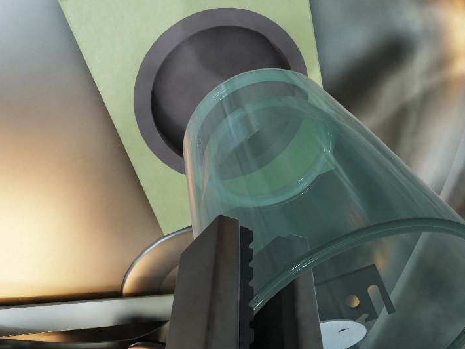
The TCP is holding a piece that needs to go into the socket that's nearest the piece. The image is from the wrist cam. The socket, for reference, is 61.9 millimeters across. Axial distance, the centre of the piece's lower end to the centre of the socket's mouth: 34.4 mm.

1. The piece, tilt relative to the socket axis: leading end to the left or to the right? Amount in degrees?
3° right

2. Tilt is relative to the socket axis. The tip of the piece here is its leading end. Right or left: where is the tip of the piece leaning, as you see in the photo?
right

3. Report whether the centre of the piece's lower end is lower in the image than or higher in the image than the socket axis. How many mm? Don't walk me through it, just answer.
2.8 mm lower

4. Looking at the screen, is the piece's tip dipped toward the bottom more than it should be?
No

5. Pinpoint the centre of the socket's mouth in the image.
(227, 101)

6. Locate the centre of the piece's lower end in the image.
(261, 140)

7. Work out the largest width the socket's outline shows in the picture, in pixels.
148

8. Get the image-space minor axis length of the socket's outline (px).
138

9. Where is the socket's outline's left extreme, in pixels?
(151, 113)

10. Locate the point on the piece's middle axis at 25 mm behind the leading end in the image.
(282, 178)

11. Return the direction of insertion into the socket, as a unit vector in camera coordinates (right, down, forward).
[-0.39, -0.50, 0.77]

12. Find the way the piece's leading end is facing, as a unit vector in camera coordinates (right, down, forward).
[-0.33, -0.61, 0.72]

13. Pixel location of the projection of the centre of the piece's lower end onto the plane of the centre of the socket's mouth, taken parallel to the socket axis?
(235, 106)

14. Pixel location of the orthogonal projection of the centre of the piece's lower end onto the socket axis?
(252, 134)
